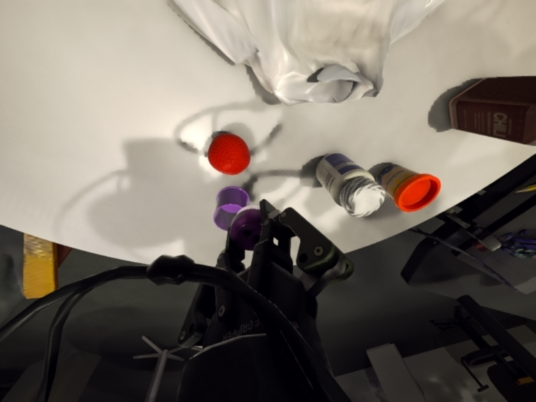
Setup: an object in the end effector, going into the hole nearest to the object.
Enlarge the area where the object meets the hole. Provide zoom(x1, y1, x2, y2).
zoom(200, 170, 320, 290)
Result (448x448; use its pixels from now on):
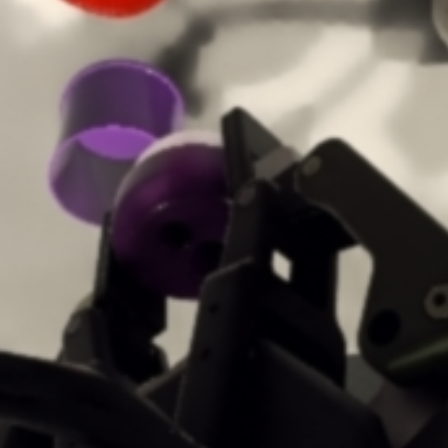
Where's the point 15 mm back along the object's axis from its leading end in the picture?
[196, 218]
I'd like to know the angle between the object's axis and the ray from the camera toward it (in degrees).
35.5
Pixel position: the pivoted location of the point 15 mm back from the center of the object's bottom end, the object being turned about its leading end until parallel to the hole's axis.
[199, 221]
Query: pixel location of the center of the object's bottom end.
[197, 187]
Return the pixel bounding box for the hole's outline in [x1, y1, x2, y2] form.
[52, 129, 177, 226]
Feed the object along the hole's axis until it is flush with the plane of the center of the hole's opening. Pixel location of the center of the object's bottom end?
[195, 146]
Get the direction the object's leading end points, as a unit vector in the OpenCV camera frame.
[-0.05, -0.49, 0.87]
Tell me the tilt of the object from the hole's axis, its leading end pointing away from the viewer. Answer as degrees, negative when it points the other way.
3.6
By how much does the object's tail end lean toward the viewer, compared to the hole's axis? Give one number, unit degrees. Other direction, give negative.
3.6
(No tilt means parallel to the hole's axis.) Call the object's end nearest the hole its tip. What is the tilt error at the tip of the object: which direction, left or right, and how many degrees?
Right, 3.7°
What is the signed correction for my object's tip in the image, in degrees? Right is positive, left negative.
-3.7°
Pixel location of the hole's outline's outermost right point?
[178, 181]
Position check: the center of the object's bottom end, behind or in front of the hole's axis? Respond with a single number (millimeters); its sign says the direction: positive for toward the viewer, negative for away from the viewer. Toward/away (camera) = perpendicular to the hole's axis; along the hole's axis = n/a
14.6
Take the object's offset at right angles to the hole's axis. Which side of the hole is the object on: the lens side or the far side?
the lens side
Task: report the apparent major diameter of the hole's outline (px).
126
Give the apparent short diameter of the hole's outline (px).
96
